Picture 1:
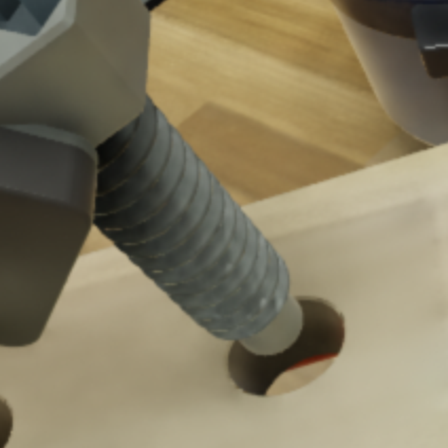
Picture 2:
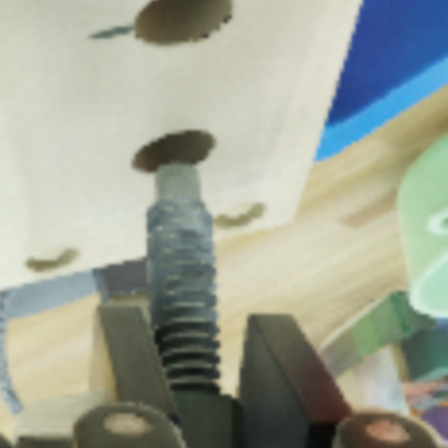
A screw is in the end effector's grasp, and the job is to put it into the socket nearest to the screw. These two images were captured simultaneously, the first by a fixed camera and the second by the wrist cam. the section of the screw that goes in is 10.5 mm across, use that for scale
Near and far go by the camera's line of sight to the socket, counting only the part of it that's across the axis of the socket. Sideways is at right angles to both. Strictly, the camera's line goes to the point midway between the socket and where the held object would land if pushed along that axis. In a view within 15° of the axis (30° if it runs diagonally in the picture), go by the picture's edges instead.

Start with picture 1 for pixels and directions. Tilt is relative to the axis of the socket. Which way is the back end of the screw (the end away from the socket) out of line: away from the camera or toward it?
Toward it
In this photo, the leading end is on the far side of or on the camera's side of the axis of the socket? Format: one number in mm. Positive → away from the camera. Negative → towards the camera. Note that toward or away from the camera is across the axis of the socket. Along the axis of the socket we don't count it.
-0.5
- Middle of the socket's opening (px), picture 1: (284, 344)
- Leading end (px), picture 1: (273, 327)
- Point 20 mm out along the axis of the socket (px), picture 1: (210, 215)
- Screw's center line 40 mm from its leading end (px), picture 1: (62, 99)
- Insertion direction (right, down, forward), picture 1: [0.25, 0.63, 0.74]
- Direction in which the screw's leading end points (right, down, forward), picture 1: [0.27, 0.43, 0.86]
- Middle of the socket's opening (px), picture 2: (174, 153)
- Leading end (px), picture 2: (177, 172)
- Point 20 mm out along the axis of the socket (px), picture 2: (207, 261)
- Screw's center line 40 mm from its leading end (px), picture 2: (186, 403)
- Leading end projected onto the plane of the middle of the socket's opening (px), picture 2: (171, 154)
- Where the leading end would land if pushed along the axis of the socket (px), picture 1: (285, 347)
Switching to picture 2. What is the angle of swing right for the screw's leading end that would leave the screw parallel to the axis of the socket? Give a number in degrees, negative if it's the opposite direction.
-12.2
